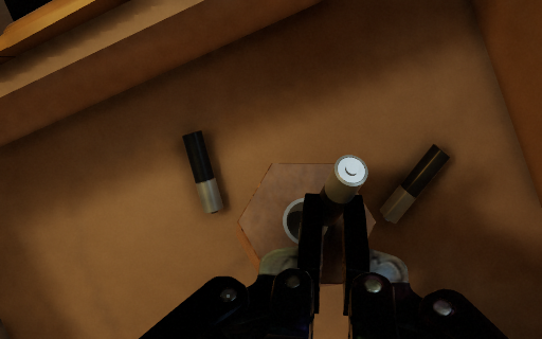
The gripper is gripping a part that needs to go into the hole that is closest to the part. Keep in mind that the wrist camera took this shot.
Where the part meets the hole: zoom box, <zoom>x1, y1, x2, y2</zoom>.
<zoom>270, 150, 400, 280</zoom>
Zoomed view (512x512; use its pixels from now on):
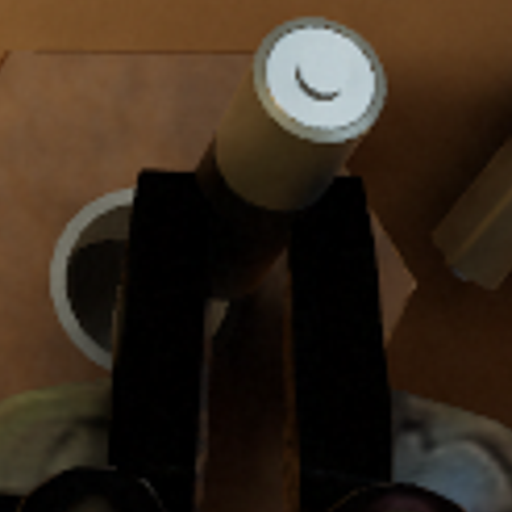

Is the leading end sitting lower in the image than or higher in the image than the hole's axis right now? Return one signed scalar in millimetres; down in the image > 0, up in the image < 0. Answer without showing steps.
-3.1

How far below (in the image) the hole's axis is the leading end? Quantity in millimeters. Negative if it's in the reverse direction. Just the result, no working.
-3.1

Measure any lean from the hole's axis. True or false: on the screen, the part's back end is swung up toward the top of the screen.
True

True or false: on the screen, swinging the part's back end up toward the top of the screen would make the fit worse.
True

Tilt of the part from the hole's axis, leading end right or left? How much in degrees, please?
Left, 2°

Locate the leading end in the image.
[216, 250]

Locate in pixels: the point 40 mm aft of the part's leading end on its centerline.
[313, 92]

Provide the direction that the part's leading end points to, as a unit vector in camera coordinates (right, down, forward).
[-0.10, 0.39, 0.92]

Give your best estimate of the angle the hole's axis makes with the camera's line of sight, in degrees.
11°

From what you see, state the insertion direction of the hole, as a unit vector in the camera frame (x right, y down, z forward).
[-0.07, 0.24, 0.97]

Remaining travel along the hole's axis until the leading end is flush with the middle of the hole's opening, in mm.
Can't tell exactly from nearly end-on: roughly 0 to 6 mm. A side view would settle it.

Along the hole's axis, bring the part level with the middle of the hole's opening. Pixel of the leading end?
[214, 251]

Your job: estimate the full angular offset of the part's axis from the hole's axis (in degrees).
9°
